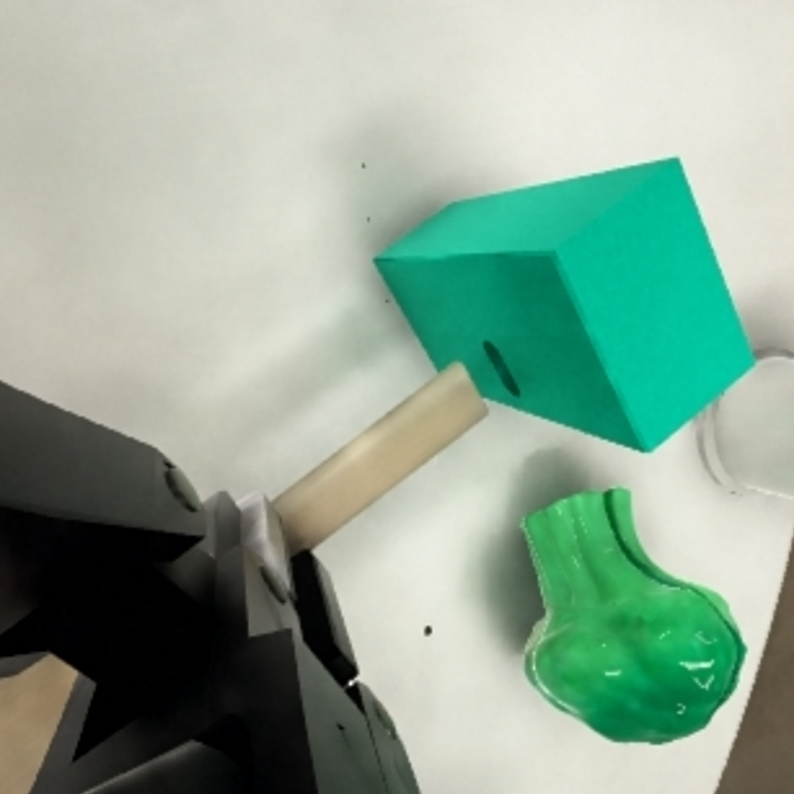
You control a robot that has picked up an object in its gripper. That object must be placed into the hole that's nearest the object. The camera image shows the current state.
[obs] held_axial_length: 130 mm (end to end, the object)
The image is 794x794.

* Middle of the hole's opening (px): x=501, y=369
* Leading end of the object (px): x=474, y=386
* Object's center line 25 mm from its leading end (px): x=379, y=460
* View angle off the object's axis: 71 deg
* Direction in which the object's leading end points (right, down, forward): [0.79, -0.59, 0.15]
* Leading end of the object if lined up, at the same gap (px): x=476, y=388
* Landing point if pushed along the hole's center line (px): x=499, y=367
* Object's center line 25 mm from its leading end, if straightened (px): x=379, y=460
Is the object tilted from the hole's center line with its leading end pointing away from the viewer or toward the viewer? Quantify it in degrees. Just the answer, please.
0 deg
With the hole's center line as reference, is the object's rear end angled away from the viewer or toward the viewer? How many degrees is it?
0 deg
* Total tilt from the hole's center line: 0 deg
